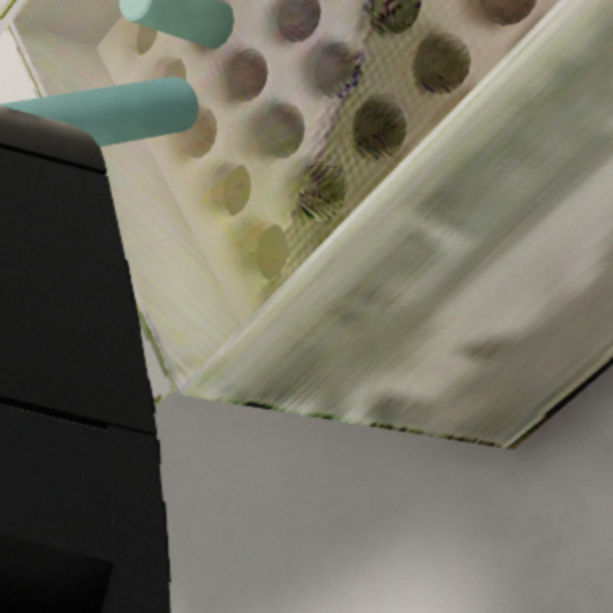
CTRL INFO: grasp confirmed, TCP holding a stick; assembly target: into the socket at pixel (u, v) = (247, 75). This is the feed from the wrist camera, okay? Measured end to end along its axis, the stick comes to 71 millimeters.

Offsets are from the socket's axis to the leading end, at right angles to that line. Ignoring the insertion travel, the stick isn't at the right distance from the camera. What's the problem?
It's too close to the camera.
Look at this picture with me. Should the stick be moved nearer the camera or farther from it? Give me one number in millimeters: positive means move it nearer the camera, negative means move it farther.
-2.5 mm
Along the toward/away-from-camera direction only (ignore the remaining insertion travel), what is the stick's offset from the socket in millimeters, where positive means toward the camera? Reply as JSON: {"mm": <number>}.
{"mm": 2.5}
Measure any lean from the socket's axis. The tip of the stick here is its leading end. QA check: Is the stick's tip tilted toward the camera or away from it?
The tip is tilted 11° away from the camera.
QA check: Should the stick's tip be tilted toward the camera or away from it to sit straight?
The tip should be tilted 11° toward the camera.
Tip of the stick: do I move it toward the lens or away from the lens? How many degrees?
Toward the lens, 11°
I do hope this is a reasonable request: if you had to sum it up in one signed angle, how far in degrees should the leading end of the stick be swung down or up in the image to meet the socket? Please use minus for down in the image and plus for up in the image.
-16°
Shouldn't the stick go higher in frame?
Yes
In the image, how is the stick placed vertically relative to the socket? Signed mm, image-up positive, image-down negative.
-7.8 mm
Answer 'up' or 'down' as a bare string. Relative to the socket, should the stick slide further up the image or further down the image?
up
